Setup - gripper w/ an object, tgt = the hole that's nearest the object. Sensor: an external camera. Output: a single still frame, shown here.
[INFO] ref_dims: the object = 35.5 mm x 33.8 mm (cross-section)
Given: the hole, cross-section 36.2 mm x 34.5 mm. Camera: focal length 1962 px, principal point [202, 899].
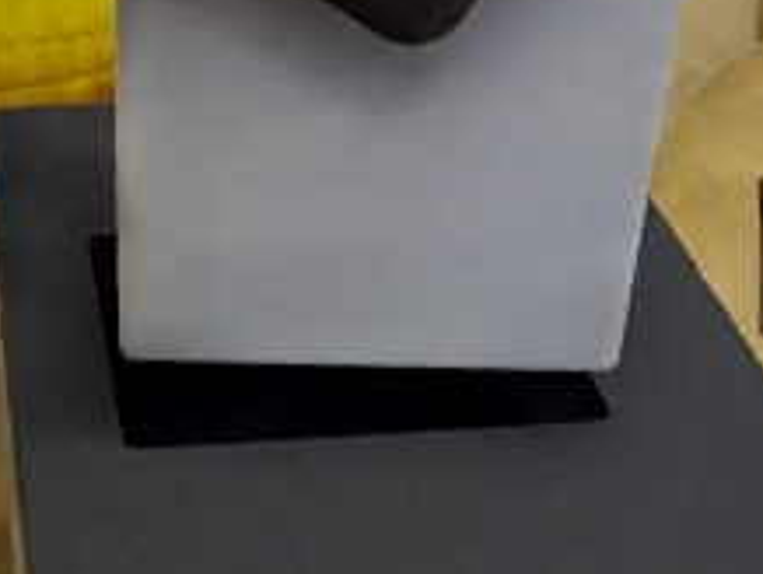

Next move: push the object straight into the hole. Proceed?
No. Turn the object 8 degrees counterclockwise, as seen from its top. Move the object 2 mm left. Then push it straight in.

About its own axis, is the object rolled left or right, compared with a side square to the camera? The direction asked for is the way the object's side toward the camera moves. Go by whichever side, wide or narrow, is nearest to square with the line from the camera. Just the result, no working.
right

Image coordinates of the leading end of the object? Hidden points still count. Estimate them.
[359, 262]

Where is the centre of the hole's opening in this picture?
[332, 321]

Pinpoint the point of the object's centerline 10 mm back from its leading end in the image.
[369, 133]

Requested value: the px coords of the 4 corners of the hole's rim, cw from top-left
[86, 235], [505, 213], [615, 420], [124, 450]

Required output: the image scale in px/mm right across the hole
12.7

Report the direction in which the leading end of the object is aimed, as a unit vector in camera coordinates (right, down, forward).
[-0.02, 0.72, 0.69]

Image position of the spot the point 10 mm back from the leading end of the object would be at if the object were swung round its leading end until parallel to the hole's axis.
[367, 133]

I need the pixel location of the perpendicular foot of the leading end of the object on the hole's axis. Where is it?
[335, 260]
